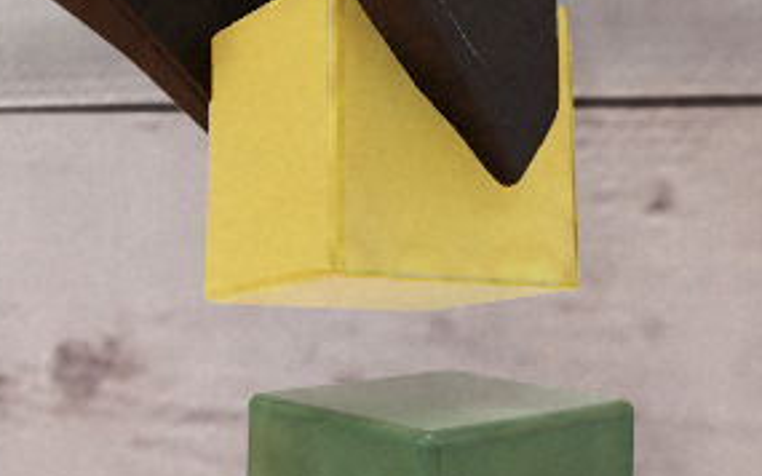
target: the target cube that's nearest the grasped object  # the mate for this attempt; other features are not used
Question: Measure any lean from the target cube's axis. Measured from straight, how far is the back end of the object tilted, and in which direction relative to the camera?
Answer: 11.1°, away from the camera

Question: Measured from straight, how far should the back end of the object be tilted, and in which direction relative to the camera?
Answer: 11.1°, toward the camera

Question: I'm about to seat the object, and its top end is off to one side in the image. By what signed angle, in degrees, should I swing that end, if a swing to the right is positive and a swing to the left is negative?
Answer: 1.8°

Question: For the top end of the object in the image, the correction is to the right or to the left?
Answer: right

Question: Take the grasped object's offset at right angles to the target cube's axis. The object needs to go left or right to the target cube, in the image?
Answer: Right

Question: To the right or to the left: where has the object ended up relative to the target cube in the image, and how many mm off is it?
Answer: To the left, 5.6 mm

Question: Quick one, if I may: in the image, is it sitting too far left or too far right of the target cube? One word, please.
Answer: left
